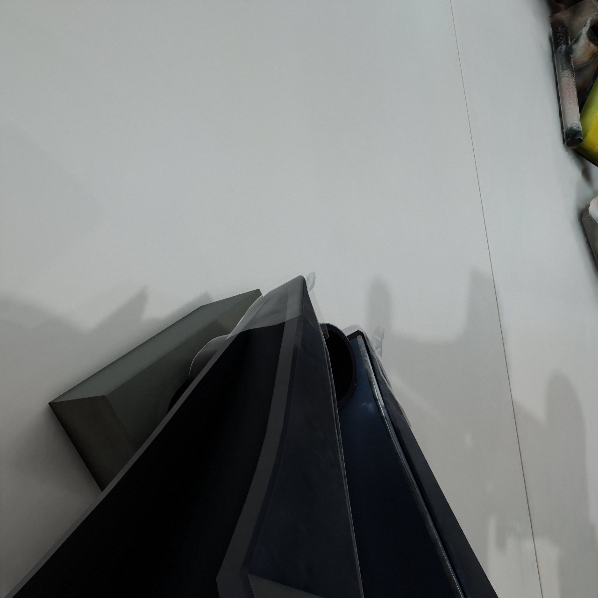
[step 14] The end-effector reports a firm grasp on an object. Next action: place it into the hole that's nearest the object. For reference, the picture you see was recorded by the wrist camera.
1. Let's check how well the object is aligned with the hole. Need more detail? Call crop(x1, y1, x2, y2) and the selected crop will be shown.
crop(70, 260, 360, 550)
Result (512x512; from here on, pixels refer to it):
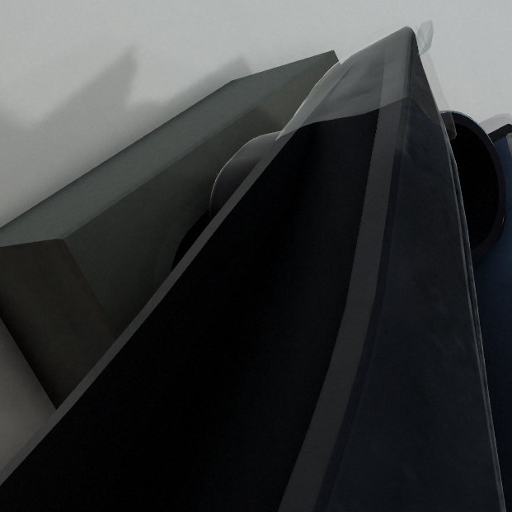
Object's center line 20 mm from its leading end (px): [382, 189]
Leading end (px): [261, 206]
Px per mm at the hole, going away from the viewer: 6.7
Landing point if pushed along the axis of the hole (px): [227, 211]
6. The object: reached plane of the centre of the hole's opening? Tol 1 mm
No
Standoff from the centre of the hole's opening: 6.8 mm
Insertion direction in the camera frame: [-0.73, 0.19, 0.66]
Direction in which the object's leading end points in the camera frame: [-0.73, 0.18, 0.66]
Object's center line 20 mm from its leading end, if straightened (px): [382, 188]
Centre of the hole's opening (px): [237, 275]
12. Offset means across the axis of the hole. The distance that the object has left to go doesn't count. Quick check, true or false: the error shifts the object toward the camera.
True
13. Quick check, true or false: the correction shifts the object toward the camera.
False
